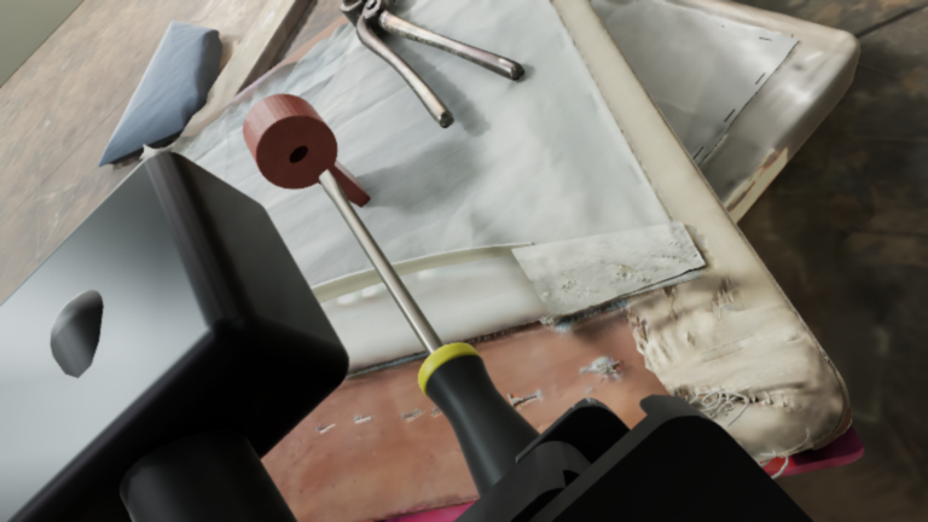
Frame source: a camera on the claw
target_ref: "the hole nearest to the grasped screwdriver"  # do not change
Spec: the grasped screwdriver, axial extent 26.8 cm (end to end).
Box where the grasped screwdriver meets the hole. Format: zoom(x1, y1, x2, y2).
zoom(250, 120, 380, 250)
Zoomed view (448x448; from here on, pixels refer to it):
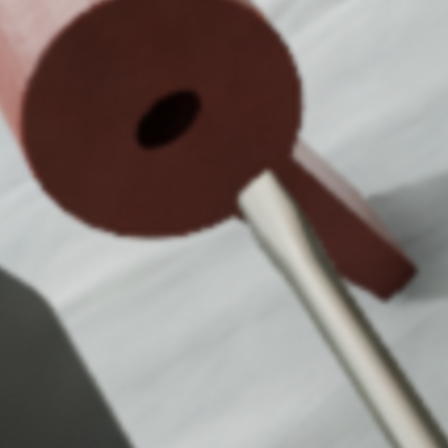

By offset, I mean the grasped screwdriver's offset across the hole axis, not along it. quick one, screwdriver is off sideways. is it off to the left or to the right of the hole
to the right

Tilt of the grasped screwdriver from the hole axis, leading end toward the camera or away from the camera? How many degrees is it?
away, 0.7°
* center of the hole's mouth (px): (168, 119)
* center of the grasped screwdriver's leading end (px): (253, 186)
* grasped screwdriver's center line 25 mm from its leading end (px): (302, 261)
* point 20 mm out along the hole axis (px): (203, 173)
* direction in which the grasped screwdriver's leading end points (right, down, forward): [-0.49, -0.60, 0.64]
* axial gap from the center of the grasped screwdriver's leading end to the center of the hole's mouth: 28 mm
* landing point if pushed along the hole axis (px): (201, 109)
